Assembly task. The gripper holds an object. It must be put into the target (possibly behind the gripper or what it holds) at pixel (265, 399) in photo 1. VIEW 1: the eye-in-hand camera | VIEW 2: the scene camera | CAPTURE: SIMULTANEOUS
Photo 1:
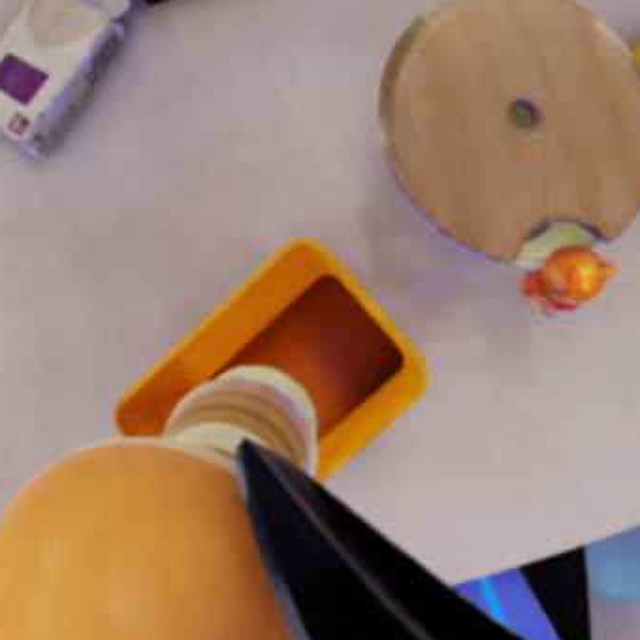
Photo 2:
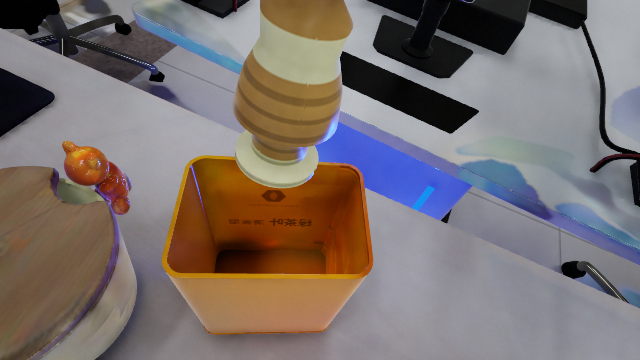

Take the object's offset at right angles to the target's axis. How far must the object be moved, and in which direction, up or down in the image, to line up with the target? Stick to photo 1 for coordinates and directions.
2.5 mm up

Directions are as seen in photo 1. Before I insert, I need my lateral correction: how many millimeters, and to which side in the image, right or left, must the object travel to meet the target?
3.2 mm, left

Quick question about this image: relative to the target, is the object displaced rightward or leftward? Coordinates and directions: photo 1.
It's displaced rightward.

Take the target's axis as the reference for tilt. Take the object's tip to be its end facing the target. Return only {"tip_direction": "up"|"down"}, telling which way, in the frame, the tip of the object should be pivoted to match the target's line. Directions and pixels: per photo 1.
{"tip_direction": "down"}

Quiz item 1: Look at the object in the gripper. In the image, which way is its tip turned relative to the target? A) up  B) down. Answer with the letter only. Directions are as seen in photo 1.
A

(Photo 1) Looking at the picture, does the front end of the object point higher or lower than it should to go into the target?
higher
